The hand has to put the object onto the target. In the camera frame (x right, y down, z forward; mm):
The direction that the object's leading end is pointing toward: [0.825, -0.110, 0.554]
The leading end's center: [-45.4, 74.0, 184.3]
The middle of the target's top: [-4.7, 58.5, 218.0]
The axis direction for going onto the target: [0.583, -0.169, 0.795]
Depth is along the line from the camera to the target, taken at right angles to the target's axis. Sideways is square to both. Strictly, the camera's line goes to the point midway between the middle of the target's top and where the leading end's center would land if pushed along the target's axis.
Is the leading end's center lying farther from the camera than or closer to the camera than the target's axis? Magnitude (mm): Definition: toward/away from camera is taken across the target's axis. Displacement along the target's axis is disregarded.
farther, 14.4 mm
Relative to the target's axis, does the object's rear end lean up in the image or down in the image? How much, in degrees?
up, 13°
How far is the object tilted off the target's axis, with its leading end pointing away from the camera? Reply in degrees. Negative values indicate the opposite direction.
-15
